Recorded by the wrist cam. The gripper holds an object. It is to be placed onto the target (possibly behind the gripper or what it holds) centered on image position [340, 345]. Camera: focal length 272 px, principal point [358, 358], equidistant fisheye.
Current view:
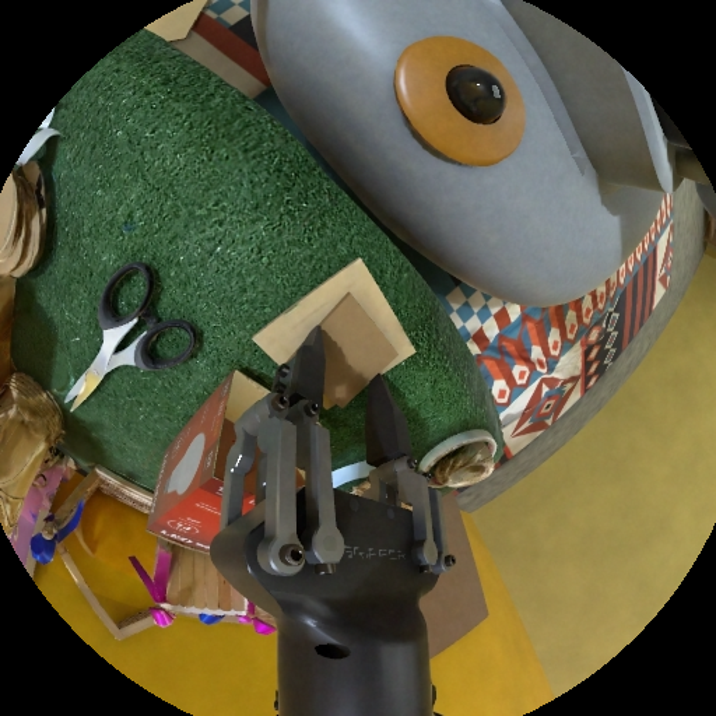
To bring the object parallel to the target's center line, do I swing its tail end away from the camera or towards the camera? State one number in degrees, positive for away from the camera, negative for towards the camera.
2

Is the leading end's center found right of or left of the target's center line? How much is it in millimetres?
0.2 mm right

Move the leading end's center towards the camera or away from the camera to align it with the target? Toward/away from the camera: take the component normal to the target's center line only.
Towards

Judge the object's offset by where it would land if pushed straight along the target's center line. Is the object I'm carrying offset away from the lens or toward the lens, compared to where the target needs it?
It's offset away from the lens.

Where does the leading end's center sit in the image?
[344, 354]

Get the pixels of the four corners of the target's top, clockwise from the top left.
[250, 339], [360, 257], [419, 351], [327, 410]

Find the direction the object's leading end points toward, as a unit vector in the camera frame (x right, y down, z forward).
[-0.23, -0.51, 0.83]

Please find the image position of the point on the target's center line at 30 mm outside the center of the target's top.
[350, 375]

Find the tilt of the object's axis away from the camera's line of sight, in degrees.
32

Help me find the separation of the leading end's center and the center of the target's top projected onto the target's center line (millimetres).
1.7

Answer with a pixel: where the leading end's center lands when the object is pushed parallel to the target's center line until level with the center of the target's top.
[343, 353]

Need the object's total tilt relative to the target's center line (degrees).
2
